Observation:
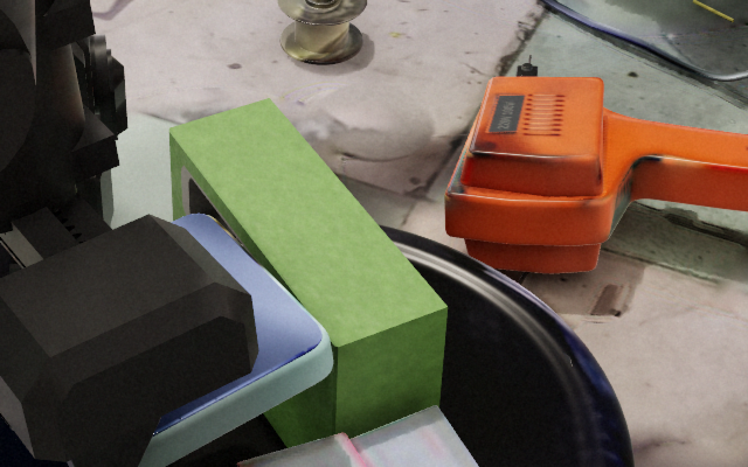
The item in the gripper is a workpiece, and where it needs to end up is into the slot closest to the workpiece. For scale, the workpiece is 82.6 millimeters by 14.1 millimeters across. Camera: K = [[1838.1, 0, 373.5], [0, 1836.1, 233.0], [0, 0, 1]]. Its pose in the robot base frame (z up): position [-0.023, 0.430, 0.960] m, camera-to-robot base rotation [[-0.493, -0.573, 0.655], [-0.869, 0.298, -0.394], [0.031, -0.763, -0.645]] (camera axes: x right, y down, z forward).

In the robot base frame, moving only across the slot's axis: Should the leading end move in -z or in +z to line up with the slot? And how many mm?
-z, 19.4 mm
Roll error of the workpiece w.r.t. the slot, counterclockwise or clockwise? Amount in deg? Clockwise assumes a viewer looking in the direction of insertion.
counterclockwise, 4°
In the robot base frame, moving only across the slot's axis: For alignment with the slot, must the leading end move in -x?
no
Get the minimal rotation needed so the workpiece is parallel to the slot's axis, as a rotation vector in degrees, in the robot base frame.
[7, 0, -4]
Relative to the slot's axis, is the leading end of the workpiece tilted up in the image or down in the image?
up
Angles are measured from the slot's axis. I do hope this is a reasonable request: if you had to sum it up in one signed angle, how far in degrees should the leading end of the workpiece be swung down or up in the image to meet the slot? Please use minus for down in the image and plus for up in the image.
-8°
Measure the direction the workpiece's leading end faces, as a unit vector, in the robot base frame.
[0.08, -0.99, 0.12]
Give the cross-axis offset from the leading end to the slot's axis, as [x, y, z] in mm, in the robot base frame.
[29.3, 0.0, -19.4]
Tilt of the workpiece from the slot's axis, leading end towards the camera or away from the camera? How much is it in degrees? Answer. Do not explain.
towards, 2°
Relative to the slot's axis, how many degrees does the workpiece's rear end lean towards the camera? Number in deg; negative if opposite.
-2
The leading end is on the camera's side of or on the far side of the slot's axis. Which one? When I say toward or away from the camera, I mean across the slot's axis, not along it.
camera's side
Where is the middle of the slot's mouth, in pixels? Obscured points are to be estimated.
[245, 270]
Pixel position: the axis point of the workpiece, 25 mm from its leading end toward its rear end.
[203, 319]
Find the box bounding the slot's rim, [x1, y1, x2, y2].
[188, 173, 308, 374]
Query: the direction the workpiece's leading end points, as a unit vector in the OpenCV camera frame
[0.83, -0.43, 0.36]
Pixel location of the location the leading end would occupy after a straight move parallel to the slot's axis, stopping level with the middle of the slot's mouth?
[286, 279]
